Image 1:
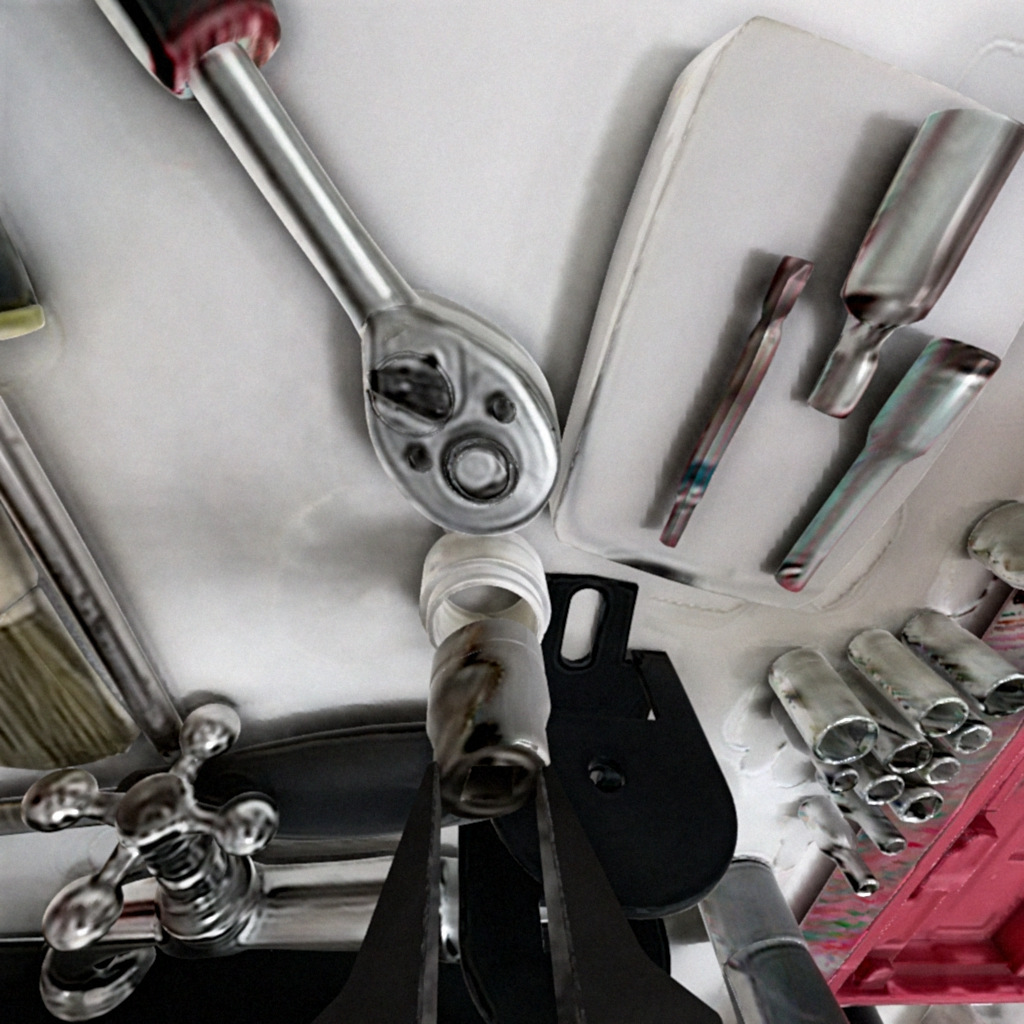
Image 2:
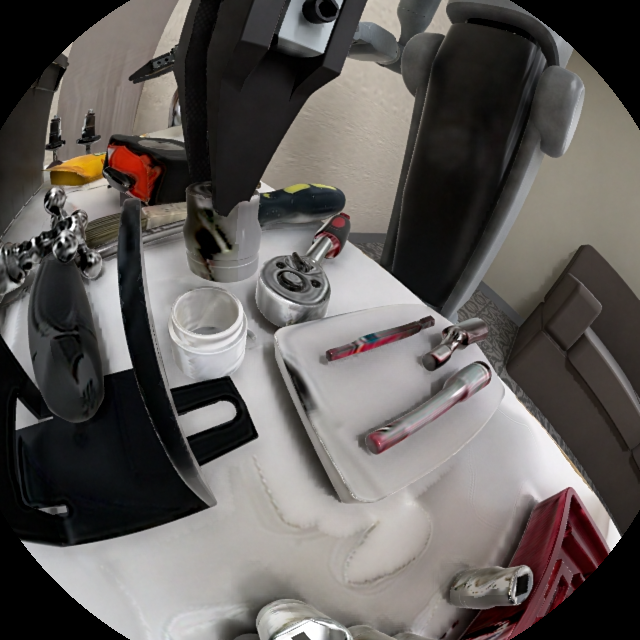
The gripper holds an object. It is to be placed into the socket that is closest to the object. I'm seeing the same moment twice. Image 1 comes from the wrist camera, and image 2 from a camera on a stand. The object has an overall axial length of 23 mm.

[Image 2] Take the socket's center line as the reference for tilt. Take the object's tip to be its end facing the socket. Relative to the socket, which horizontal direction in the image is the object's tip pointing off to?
Right
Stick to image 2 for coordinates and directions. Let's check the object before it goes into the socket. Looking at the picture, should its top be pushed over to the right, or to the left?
Right
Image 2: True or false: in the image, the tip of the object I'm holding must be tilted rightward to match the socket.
False
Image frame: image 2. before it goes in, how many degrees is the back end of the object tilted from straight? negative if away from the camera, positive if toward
+2°
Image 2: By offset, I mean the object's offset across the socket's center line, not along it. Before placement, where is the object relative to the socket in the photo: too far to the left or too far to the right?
It's too far to the right.
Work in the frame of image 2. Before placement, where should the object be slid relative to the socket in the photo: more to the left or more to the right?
It should be slid more to the left.
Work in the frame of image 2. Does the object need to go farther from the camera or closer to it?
Closer to the camera, by 2.7 mm.
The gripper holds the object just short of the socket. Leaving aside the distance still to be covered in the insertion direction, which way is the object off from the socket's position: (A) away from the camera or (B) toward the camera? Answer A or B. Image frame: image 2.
A
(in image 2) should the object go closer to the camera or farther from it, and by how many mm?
closer to the camera, 2.7 mm
